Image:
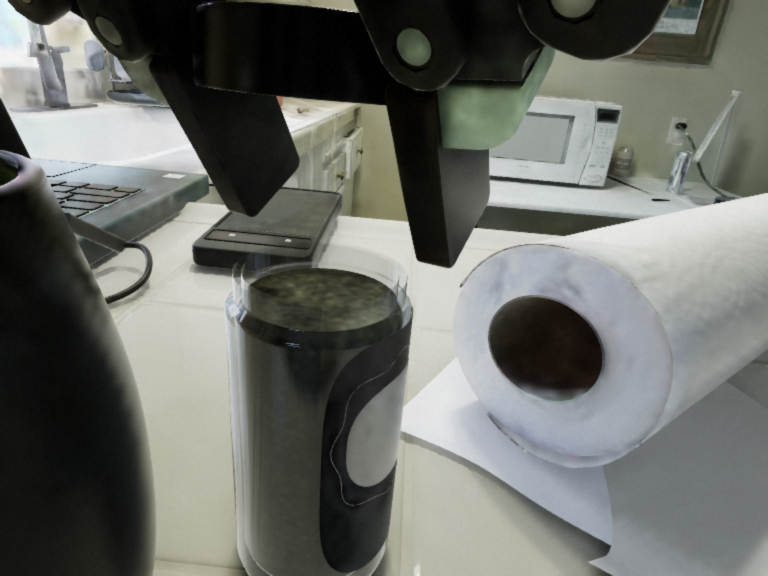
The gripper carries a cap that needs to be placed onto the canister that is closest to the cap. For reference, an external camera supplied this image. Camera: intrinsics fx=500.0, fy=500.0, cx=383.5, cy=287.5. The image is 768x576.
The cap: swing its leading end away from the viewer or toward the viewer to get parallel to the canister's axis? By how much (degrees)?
away, 1 deg
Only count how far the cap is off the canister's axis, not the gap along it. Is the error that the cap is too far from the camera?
No
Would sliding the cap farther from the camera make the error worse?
No
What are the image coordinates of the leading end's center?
[324, 95]
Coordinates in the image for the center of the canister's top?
[321, 291]
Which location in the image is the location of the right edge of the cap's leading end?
[443, 105]
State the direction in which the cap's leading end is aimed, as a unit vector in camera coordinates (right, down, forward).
[-0.09, 0.92, 0.38]
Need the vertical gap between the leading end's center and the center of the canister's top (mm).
43.1 mm
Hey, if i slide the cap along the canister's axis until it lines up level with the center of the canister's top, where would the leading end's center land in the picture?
[318, 306]
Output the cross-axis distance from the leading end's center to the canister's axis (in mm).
8.4 mm
